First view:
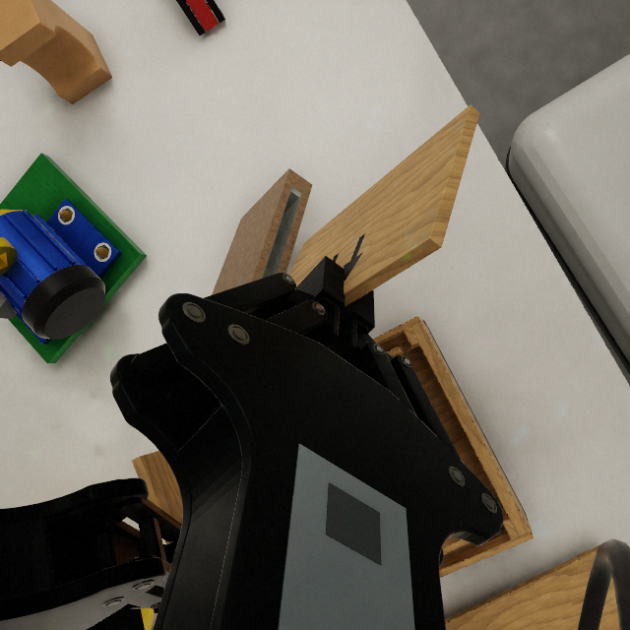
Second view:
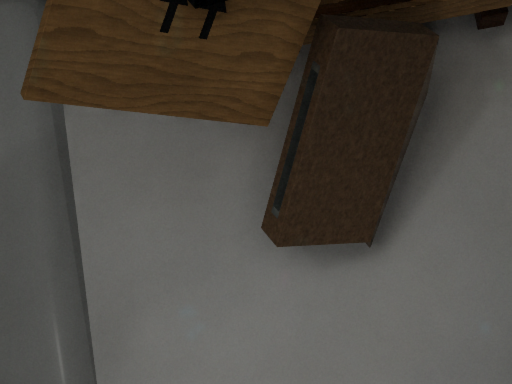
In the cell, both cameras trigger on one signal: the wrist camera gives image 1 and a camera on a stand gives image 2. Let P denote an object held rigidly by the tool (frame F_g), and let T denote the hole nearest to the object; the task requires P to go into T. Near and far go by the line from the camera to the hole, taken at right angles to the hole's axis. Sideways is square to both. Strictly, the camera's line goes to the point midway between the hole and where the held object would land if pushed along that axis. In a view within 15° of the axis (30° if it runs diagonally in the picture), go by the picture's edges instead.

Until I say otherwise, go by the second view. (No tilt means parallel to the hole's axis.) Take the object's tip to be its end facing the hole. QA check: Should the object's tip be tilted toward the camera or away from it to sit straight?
The tip should be tilted 4° toward the camera.
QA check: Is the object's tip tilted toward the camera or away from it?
The tip is tilted 4° away from the camera.
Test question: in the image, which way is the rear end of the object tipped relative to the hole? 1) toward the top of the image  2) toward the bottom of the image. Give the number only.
1
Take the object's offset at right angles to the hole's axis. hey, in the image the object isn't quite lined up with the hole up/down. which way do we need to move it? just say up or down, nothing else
down
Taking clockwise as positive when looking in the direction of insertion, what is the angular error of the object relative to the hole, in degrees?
5°
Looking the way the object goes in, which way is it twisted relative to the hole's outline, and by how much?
Clockwise, 5°
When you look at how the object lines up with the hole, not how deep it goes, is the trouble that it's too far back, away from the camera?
No
